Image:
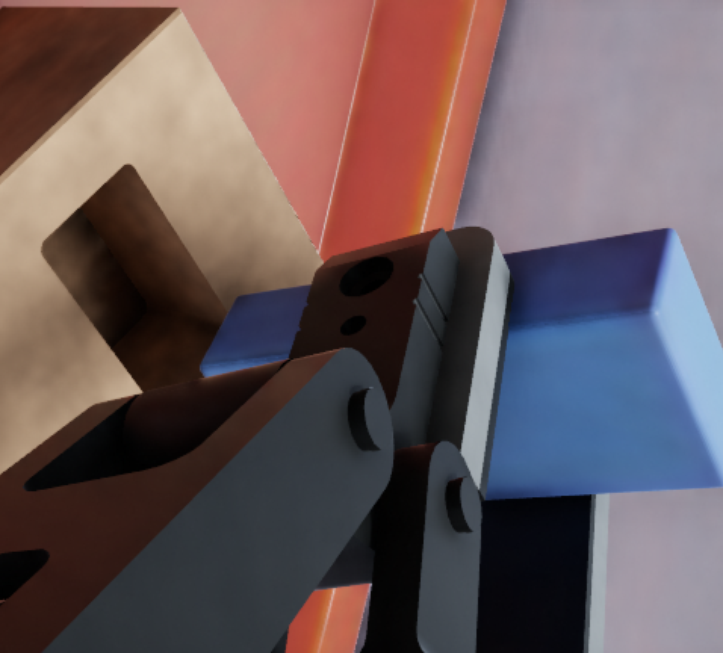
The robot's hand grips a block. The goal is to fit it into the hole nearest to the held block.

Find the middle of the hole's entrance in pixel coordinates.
[146, 293]
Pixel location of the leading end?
[266, 405]
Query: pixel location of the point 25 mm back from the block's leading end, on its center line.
[426, 384]
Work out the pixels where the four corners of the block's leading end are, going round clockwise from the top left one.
[233, 291], [328, 437], [298, 515], [194, 368]
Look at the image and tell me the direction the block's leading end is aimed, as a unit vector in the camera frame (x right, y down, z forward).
[-0.85, 0.14, 0.51]
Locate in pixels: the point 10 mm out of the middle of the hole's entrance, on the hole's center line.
[194, 305]
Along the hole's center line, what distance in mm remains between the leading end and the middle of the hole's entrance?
5.9 mm
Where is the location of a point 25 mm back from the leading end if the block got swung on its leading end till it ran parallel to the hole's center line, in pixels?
[400, 447]
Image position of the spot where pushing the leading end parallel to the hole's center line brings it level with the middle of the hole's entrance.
[238, 396]
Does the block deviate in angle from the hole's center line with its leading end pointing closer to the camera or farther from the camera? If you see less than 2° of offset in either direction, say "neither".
closer
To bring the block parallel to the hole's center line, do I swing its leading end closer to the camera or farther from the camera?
farther
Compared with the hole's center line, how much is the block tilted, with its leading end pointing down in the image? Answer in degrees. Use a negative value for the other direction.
20
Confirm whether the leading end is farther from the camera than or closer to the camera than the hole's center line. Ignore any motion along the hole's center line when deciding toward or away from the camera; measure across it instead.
farther
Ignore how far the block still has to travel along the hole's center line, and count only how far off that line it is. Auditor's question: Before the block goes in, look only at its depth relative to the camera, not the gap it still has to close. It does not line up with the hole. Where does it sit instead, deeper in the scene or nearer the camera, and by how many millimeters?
Deeper in the scene, 21.1 mm
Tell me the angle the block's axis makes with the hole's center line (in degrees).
22
